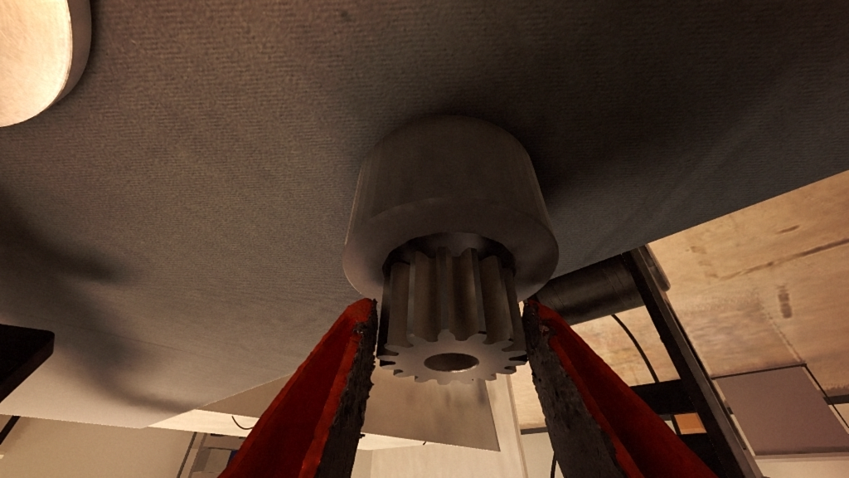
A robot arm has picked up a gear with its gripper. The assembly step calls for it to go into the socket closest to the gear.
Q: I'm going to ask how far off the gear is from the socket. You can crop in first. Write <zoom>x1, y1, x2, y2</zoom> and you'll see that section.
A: <zoom>310, 170, 560, 420</zoom>
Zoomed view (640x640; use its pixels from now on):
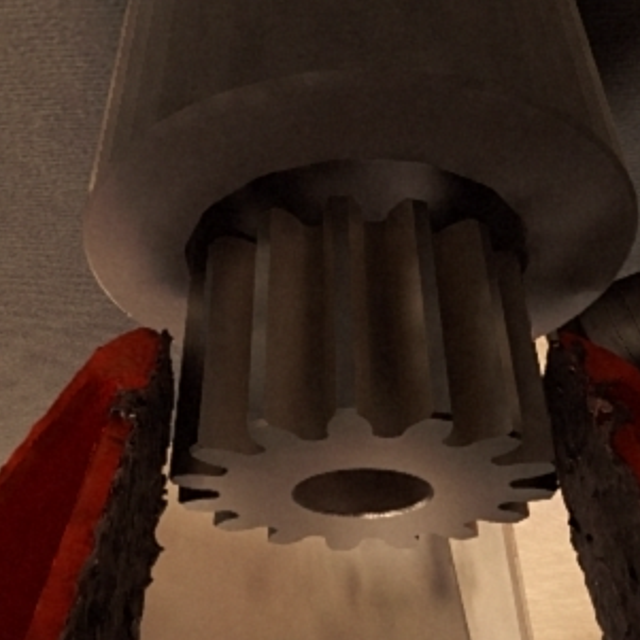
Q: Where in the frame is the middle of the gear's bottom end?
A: (354,294)
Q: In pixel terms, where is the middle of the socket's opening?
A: (355,266)
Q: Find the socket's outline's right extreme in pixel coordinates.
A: (529,260)
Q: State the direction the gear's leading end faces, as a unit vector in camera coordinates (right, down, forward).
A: [0.01, -0.76, 0.64]
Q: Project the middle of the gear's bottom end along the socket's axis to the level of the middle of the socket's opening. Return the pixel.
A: (353,280)
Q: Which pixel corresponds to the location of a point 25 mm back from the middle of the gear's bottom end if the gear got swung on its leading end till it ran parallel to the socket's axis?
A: (363,491)
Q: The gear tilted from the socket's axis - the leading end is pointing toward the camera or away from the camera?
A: away
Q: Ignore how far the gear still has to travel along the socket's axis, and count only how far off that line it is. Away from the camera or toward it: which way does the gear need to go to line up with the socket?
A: toward
